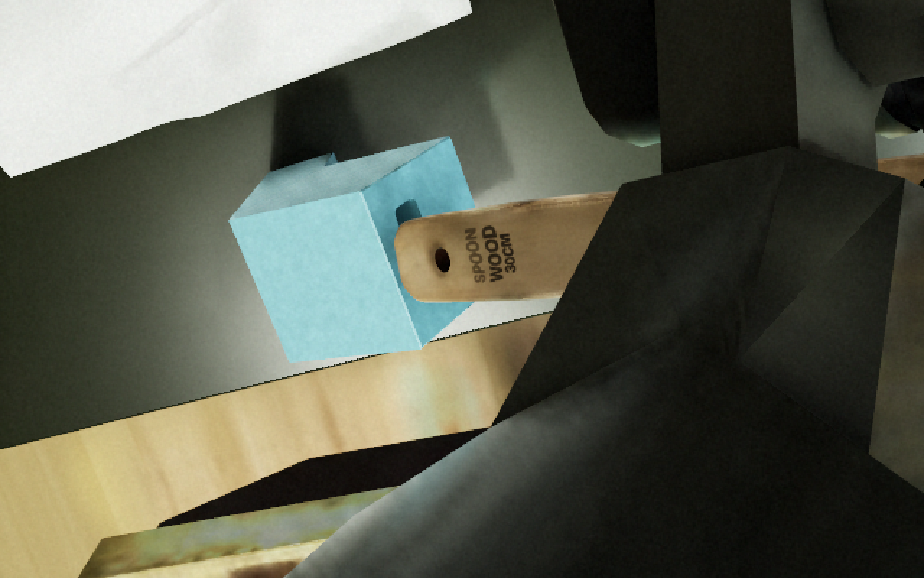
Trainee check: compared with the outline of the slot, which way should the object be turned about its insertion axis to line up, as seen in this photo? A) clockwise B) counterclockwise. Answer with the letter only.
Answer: B

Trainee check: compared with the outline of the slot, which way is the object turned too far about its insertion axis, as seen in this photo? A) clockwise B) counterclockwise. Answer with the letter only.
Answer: A

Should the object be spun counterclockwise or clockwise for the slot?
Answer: Counterclockwise

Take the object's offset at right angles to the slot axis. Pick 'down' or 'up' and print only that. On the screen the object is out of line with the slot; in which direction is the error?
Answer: down

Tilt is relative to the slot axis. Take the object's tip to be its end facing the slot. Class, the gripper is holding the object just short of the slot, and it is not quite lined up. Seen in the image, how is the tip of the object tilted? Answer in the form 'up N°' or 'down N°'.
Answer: up 2°

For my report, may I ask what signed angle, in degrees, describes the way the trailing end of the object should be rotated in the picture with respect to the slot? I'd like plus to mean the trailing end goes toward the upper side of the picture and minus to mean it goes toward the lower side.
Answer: +2°

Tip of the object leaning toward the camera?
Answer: No

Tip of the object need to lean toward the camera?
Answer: Yes

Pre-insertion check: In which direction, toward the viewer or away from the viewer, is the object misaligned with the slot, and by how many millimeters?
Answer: Toward the viewer, 9.3 mm
